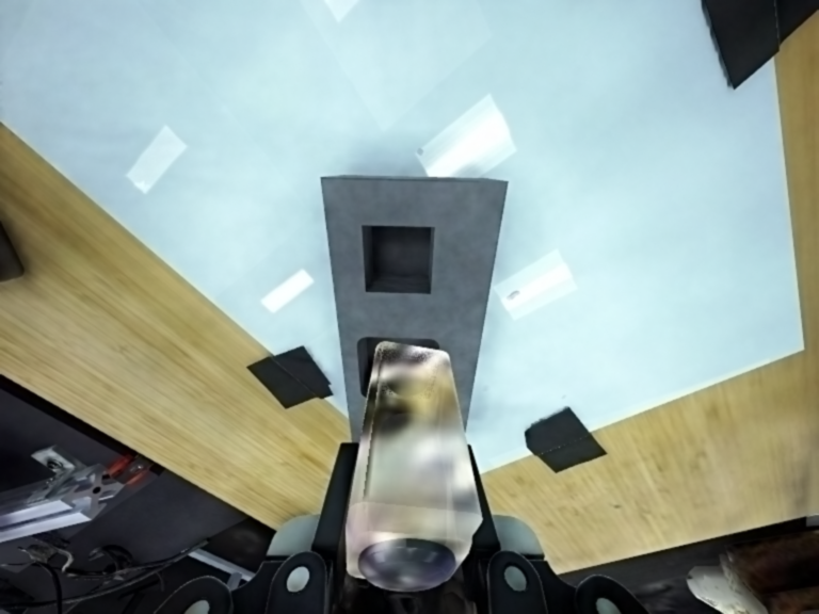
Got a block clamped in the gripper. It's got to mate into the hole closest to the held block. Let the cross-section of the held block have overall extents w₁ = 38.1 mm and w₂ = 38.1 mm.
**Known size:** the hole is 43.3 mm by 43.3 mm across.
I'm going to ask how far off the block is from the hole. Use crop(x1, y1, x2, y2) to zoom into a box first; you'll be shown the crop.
crop(230, 160, 680, 610)
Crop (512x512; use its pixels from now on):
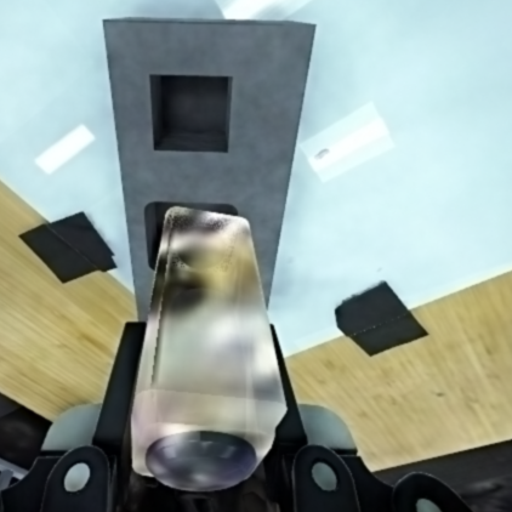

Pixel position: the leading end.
(201, 242)

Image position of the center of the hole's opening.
(190, 240)

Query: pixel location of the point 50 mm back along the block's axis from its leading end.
(201, 347)

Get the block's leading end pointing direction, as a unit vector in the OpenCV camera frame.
[0.00, -0.49, 0.87]

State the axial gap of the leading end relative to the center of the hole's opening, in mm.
2 mm

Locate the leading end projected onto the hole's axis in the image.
(190, 243)

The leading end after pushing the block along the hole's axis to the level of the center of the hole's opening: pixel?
(201, 238)

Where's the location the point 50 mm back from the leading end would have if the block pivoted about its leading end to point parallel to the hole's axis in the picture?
(196, 344)

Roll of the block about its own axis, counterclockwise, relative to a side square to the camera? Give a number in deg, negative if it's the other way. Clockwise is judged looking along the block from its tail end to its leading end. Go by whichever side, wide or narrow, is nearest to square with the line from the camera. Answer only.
-12

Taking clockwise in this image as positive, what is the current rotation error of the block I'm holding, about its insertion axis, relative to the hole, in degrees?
+11°

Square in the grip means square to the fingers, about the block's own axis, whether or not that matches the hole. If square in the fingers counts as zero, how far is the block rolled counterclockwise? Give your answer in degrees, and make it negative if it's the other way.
-10

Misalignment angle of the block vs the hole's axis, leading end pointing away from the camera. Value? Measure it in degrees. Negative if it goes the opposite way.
-2

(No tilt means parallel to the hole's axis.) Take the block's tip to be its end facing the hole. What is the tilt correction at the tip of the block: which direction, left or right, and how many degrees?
Right, 2°

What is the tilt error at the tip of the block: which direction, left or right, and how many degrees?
Left, 2°
